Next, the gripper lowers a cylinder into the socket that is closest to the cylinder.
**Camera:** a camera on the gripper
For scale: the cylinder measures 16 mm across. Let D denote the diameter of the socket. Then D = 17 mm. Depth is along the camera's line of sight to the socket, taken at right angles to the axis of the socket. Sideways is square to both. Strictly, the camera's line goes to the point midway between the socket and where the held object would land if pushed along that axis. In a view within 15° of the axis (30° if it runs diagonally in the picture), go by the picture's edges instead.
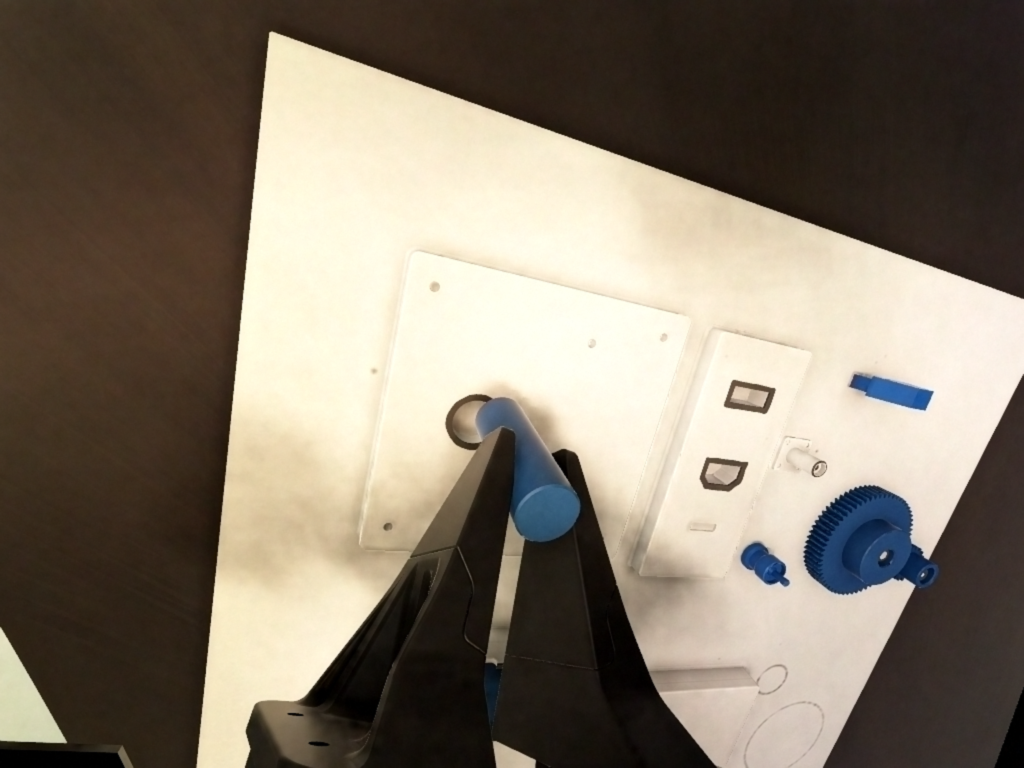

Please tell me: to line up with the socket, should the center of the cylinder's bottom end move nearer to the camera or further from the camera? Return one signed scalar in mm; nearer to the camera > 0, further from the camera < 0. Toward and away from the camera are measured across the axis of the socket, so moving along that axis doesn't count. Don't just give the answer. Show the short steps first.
Leading end at [499, 419], socket at [475, 422]
Gap along the axis ≈ 19.9 mm
Pushed straight in, it lands at [486, 399]
Its miss has a component of 14.4 px nearer to the camera
Scale that way ≈ 2.52 px/mm
Offset = 14.4 / 2.52 = 5.7 mm
Final answer: -5.7
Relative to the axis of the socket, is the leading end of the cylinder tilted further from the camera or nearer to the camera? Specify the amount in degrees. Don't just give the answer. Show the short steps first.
If it were straight, the cylinder would be seen about 25° from end-on
It's seen about 30° from end-on
Its rear end leans 30 - 25 = 5° further from the camera, so its leading end points nearer to the camera
Final answer: Nearer, 5 degrees
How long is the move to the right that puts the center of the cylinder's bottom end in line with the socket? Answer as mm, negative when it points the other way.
-7.7
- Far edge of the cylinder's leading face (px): [509, 437]
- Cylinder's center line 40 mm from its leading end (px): [536, 491]
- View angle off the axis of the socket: 24 degrees
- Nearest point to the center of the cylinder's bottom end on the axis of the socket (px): [486, 444]
